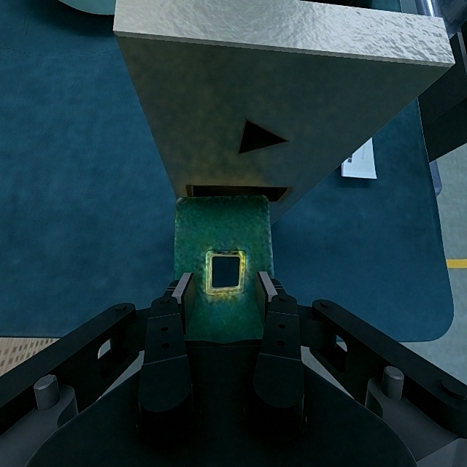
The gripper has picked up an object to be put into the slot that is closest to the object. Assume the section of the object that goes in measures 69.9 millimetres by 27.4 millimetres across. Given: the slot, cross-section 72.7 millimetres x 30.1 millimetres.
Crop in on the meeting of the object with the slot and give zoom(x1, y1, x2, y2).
zoom(100, 120, 390, 410)
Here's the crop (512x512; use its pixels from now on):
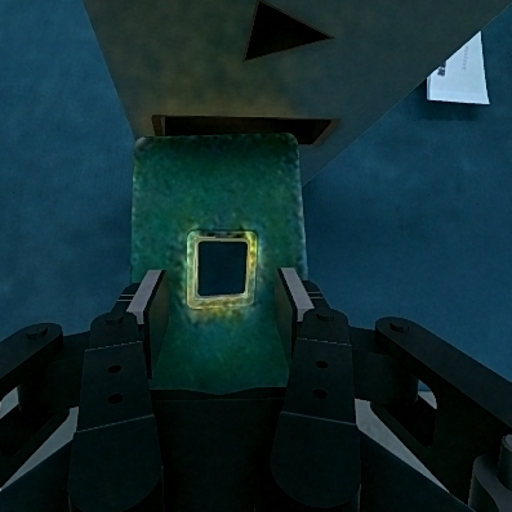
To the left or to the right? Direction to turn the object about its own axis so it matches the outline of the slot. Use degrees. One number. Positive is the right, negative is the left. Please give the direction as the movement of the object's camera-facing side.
+5
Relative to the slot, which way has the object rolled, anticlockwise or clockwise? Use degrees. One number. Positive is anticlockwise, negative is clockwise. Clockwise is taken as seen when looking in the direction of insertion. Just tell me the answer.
+5
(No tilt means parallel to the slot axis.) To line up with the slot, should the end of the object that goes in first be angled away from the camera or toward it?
away
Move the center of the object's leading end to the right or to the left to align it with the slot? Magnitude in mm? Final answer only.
12.3 mm right
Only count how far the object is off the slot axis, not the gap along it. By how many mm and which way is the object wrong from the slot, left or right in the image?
12.3 mm left
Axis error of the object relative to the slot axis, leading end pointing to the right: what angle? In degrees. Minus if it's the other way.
0
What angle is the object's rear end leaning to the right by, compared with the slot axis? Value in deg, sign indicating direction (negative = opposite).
0
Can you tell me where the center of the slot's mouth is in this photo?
[244, 132]
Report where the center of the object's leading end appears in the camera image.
[217, 142]
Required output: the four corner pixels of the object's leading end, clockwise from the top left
[137, 134], [294, 131], [285, 149], [149, 152]
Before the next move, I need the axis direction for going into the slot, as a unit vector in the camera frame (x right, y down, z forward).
[-0.03, -0.98, 0.21]
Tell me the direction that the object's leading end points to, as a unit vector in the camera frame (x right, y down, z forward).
[-0.03, -0.99, 0.16]
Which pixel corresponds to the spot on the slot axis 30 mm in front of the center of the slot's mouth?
[246, 196]
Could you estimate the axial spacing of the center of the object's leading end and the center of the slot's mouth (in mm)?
4.2
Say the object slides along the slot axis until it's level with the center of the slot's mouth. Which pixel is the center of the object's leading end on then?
[217, 133]
